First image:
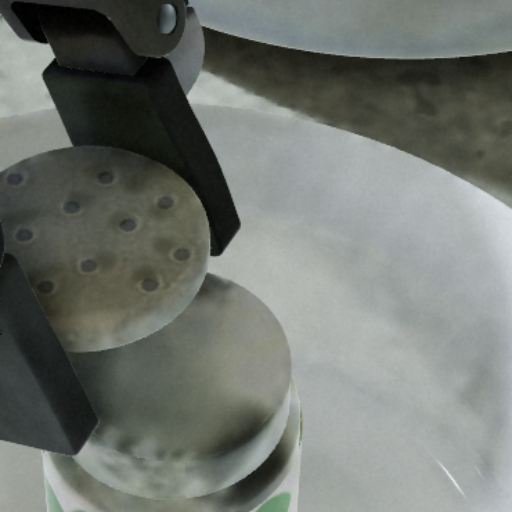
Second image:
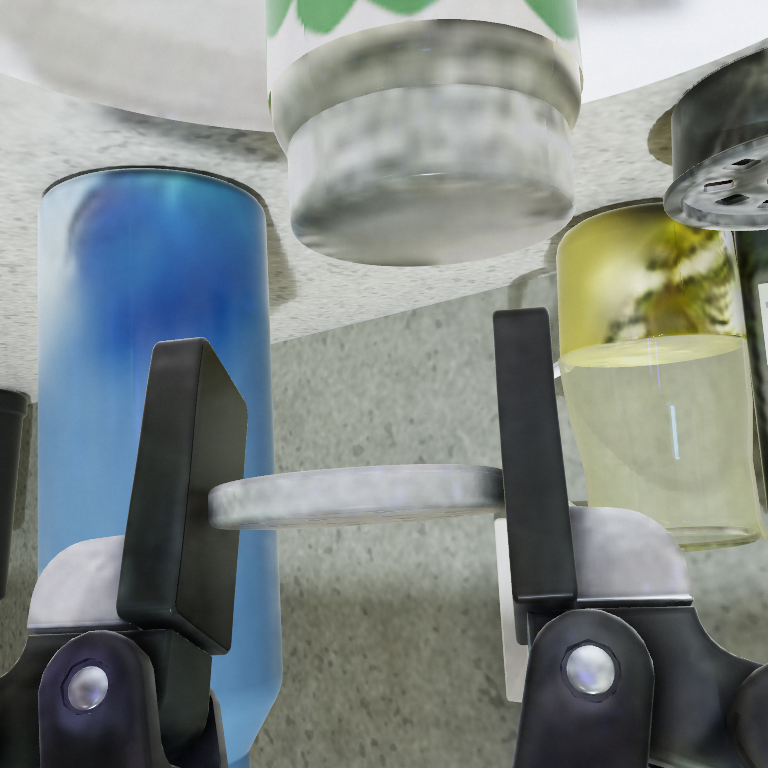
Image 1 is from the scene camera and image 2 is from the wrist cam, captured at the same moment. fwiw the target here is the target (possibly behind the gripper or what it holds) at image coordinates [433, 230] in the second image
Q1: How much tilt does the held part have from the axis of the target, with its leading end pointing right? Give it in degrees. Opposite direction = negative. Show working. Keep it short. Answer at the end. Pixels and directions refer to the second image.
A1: Leading end at (359, 481)
10 mm back along its center line: (363, 559)
If it were straight, that would be at (363, 558)
The difference has a component of 0.9 px right
At about 7.73 px/mm, that's 0.9 / 7.73 = 0.1 mm
Its rear end leans asin(0.1 / 10) = 1° that way, so its leading end points left
Answer: -1
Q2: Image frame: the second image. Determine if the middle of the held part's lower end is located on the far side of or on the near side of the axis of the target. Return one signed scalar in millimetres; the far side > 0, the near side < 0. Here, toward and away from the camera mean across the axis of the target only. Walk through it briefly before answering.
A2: The second image: leading end at (359, 481), target at (433, 230)
The first image: leading end at (84, 256), target at (171, 359)
Let g be the gap along the axis, d the offset away from the second image's camera, and s the offset to the right in the second image
s ≈ -12.1 mm
In the second image it looks 31.7 mm out along the axis: 0.95 g + 0.31 d + 0.02 s = 31.7
In the first image it looks -13.1 mm across the axis (right is positive): 0.8 d + 0.61 s = -13.1
Solving: g = 36.0 mm, d = -7.1 mm
Answer: -7.1
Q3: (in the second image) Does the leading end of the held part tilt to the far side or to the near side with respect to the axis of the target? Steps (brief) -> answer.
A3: If it were straight, the held part would be seen about 88° from end-on
It's seen about 85° from end-on
Its rear end leans 88 - 85 = 3° to the near side, so its leading end points to the far side
Answer: Far side
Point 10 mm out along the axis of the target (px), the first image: (170, 325)
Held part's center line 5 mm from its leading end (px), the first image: (82, 235)
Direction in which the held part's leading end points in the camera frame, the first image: [-0.04, 0.63, 0.77]
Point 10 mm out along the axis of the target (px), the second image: (437, 297)
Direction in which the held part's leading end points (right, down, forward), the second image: [-0.06, -0.98, 0.20]
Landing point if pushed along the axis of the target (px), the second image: (346, 218)
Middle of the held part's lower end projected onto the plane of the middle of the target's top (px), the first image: (93, 386)
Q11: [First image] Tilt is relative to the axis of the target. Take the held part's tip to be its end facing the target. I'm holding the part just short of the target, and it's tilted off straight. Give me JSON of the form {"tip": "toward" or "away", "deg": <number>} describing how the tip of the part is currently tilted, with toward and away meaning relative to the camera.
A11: {"tip": "toward", "deg": 3}
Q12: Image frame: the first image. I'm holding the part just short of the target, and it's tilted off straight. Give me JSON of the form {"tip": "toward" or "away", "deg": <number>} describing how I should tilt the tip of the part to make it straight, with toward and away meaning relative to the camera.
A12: {"tip": "away", "deg": 3}
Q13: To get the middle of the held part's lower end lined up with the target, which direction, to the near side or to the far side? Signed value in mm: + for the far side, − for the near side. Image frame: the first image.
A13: 4.8
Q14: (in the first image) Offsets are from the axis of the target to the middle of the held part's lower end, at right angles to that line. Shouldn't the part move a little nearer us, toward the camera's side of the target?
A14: No
